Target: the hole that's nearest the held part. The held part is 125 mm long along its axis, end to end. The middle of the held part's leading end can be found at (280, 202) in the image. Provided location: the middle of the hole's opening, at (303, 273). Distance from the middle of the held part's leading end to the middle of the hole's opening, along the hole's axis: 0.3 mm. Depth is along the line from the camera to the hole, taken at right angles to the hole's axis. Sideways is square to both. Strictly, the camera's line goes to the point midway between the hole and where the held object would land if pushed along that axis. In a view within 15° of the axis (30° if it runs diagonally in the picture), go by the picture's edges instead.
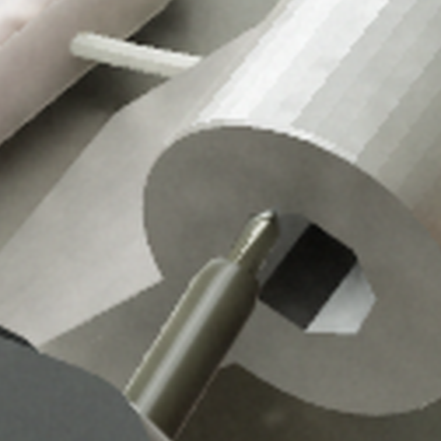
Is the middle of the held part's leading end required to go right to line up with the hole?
Yes

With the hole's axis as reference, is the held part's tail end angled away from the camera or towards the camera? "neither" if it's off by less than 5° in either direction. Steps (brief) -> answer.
Leading end at (280, 202)
20 mm back along its center line: (164, 390)
If it were straight, that would be at (161, 356)
The difference has a component of 30.3 px away from the camera
At about 7.26 px/mm, that's 30.3 / 7.26 = 4.2 mm
Its tail end leans asin(4.2 / 20) = 12° that way, so its leading end points towards the camera
So: Away

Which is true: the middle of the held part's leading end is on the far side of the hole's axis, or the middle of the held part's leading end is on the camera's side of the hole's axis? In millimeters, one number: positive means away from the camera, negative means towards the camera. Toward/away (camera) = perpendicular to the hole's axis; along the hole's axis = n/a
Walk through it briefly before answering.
Leading end at (280, 202), hole at (303, 273)
Gap along the axis ≈ 0.3 mm
Pushed straight in, it lands at (282, 199)
Its miss has a component of 46.5 px towards the camera
Scale that way ≈ 7.45 px/mm
Offset = 46.5 / 7.45 = 6.2 mm
So: -6.2
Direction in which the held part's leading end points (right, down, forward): [0.48, -0.80, 0.37]
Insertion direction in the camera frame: [0.49, -0.67, 0.56]
